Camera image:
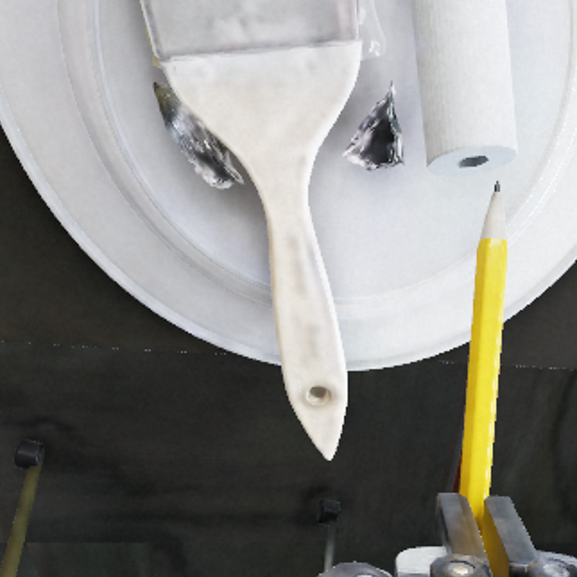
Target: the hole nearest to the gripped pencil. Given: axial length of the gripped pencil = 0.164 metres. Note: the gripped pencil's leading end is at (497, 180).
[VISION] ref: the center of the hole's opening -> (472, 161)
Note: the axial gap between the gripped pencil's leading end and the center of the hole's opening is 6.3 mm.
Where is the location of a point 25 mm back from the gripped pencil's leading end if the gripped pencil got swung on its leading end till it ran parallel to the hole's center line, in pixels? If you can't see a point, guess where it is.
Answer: (507, 290)

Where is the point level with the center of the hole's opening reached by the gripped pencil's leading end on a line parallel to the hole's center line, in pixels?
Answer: (495, 152)

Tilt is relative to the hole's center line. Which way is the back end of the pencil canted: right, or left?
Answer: It's canted left.

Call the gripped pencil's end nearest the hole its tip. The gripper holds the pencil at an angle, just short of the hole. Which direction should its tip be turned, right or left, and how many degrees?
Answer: Left, 10 degrees

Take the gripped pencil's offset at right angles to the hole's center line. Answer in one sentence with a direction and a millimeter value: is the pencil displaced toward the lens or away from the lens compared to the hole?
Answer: It is displaced 4 mm toward the lens.
